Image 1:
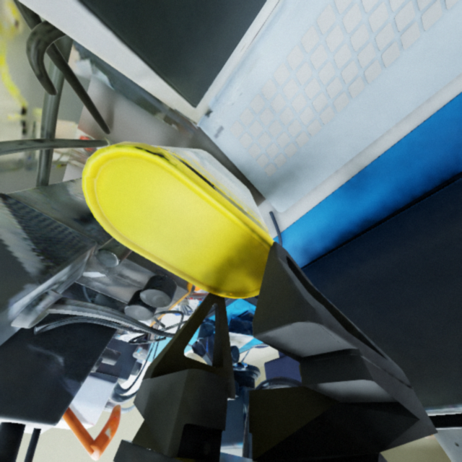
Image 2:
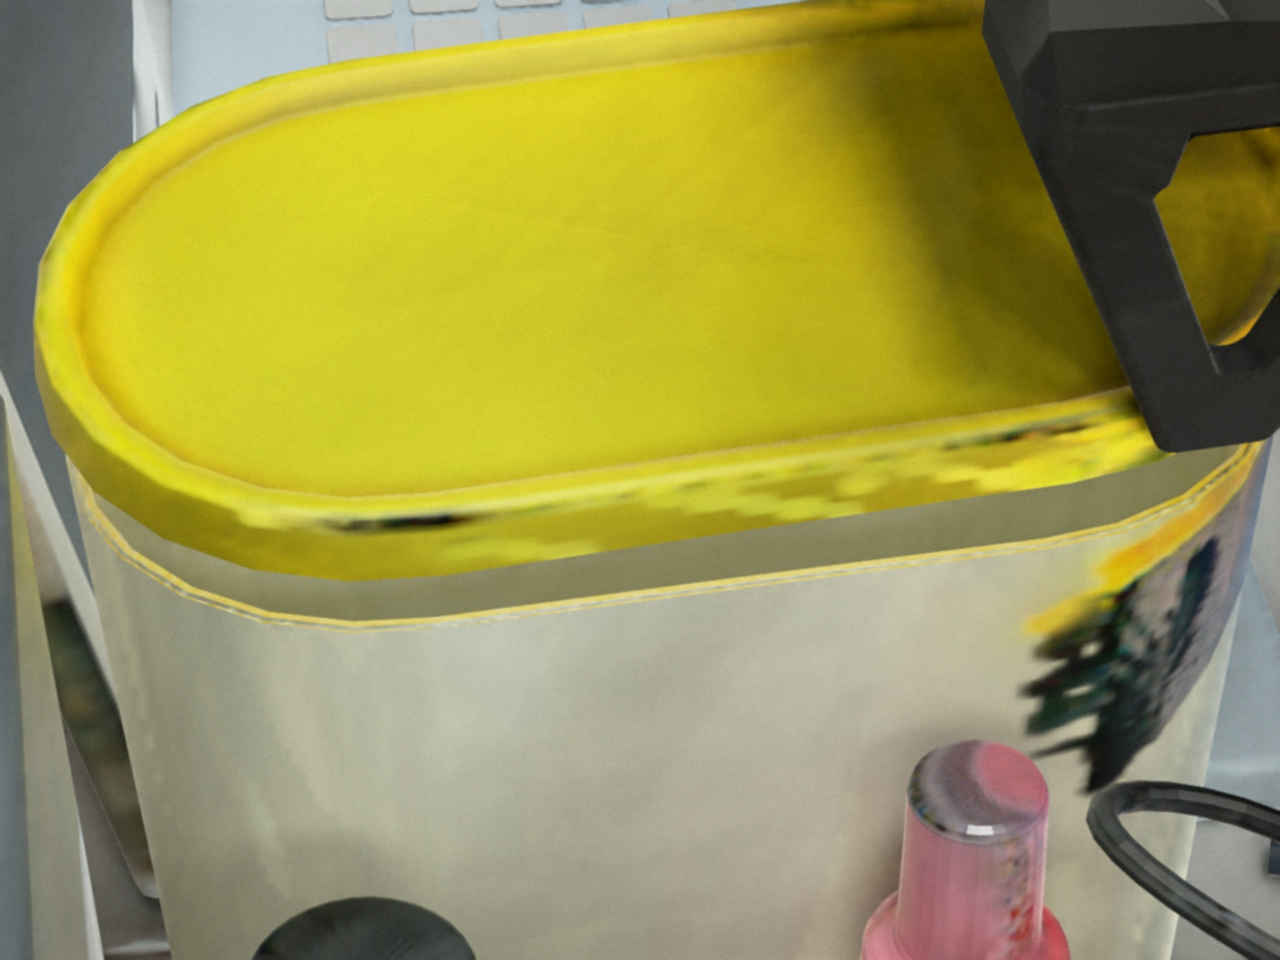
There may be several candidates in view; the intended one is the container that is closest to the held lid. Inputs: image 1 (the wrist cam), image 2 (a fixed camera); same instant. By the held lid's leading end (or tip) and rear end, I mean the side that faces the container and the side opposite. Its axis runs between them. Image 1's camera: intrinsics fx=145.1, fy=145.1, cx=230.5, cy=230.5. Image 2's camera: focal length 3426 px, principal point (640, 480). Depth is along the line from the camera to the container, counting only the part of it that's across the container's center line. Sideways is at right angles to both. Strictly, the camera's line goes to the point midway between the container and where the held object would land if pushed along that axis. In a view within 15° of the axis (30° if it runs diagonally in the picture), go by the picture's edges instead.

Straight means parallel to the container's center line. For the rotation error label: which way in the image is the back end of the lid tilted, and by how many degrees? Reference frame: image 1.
Left, 2°
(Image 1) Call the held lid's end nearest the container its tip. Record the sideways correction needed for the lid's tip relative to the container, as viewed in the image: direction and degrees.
Left, 2°
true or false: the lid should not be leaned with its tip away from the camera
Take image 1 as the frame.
false
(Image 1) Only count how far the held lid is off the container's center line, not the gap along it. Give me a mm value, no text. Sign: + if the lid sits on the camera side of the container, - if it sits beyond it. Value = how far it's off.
-1.2
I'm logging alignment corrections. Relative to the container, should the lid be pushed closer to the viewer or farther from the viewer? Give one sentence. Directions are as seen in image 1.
It should be pushed closer to the viewer.
